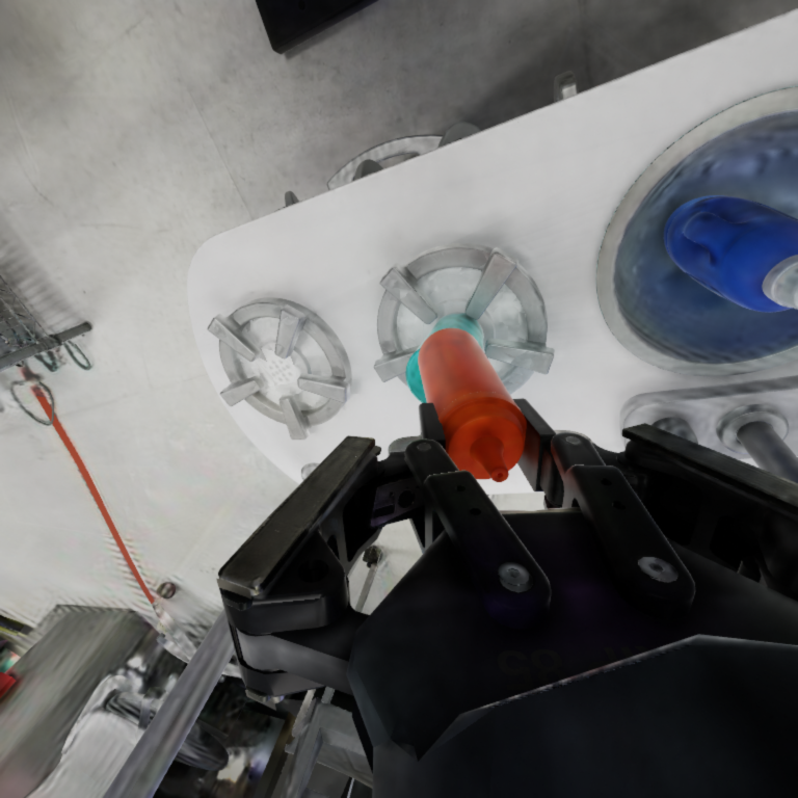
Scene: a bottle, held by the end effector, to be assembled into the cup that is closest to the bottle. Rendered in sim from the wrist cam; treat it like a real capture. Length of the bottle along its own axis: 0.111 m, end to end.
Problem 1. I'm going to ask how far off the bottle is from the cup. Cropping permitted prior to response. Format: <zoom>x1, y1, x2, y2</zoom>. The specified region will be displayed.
<zoom>220, 160, 610, 550</zoom>
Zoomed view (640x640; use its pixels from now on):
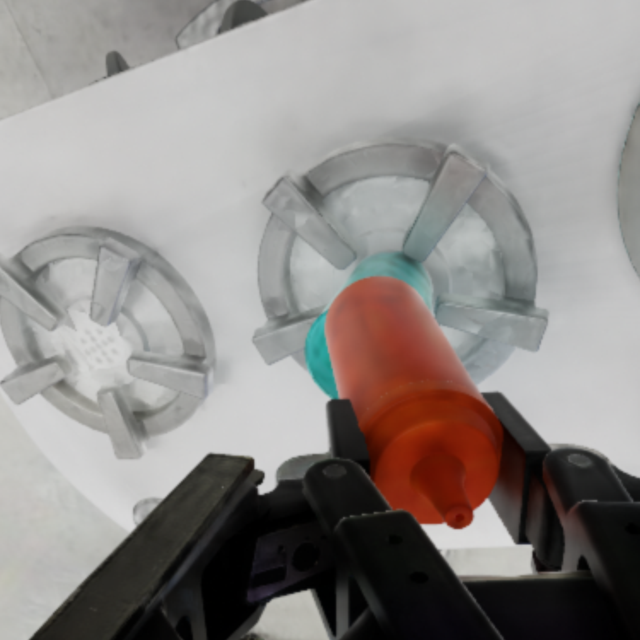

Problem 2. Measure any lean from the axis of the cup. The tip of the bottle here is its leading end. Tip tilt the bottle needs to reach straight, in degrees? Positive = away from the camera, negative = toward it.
-13°

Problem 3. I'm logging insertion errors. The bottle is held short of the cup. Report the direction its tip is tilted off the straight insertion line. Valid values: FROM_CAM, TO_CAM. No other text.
FROM_CAM

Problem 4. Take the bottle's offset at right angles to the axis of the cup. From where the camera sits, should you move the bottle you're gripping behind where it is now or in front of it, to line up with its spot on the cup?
Behind

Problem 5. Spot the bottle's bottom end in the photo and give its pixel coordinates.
[376, 325]

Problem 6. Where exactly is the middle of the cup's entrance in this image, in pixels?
[365, 359]

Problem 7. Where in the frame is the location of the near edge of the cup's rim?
[384, 307]

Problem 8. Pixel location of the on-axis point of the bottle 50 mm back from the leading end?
[401, 384]

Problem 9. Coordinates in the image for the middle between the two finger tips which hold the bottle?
[411, 429]

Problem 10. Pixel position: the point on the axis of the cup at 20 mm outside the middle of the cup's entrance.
[355, 385]

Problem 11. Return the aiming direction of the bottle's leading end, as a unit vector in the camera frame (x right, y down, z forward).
[-0.03, -0.42, 0.91]

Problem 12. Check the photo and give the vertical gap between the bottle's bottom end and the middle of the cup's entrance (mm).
15.7 mm

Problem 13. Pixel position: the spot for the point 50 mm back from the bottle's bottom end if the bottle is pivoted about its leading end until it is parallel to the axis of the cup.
[346, 403]

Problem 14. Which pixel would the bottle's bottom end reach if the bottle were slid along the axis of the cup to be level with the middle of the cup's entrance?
[383, 306]

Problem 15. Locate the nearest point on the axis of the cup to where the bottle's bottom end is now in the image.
[357, 379]

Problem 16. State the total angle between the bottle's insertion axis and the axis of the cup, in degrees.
19°
